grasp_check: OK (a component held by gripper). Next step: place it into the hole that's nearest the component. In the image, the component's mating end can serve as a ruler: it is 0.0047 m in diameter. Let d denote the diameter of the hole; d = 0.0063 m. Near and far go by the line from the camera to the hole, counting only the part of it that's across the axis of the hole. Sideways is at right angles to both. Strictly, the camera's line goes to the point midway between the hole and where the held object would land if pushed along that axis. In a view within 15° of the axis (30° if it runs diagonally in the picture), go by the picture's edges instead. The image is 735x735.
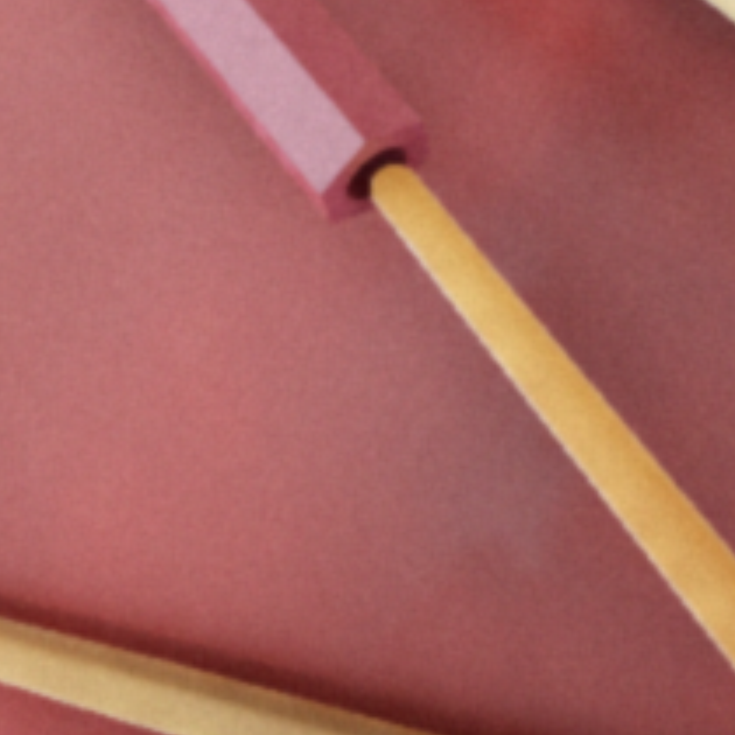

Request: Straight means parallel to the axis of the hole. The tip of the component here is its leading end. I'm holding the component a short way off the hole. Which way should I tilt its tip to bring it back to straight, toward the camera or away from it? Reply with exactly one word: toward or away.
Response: toward
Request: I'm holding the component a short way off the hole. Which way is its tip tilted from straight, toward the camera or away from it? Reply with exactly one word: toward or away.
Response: away
